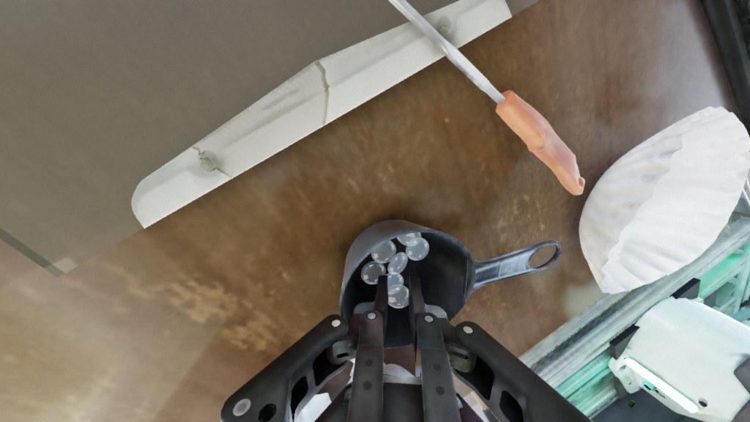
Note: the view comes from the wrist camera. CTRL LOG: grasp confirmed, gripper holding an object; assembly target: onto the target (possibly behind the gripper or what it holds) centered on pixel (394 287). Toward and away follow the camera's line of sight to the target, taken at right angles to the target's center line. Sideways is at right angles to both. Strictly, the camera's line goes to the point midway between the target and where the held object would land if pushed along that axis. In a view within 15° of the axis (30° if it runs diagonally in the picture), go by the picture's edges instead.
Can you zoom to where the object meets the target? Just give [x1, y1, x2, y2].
[350, 250, 450, 350]
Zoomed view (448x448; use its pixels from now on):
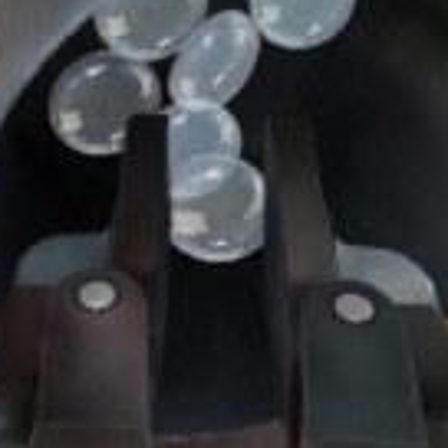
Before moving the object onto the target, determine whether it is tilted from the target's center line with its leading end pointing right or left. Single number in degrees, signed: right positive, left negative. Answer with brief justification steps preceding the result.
Leading end at [215, 194]
10 mm back along its center line: [216, 235]
If it were straight, that would be at [239, 235]
The difference has a component of 19.8 px left
At about 6.39 px/mm, that's 19.8 / 6.39 = 3.1 mm
Its rear end leans asin(3.1 / 10) = 18° that way, so its leading end points right
Answer: 18
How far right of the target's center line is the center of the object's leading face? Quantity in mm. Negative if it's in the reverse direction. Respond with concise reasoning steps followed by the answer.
Leading end at [215, 194], target at [200, 168]
Gap along the axis ≈ 6.8 mm
Pushed straight on, it lands at [200, 168]
Its miss has a component of 0.4 px right
Scale that way ≈ 5.85 px/mm
Offset = 0.4 / 5.85 = 0.1 mm
Answer: 0.1
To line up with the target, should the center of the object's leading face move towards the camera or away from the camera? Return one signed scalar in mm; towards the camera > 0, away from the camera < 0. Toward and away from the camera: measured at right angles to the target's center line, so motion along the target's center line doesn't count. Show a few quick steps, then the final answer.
Leading end at [215, 194], target at [200, 168]
Gap along the axis ≈ 6.8 mm
Pushed straight on, it lands at [200, 168]
Its miss has a component of 0.0 px towards the camera
Scale that way ≈ 4.41 px/mm
Offset = 0.0 / 4.41 = 0.0 mm
Answer: 0.0
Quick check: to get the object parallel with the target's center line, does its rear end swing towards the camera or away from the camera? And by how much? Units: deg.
Away, 11°
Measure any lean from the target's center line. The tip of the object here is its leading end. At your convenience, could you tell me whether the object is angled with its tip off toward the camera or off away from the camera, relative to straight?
Away
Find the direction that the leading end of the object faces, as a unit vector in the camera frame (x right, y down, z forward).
[0.08, -0.33, 0.94]
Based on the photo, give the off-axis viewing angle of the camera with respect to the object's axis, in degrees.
38°
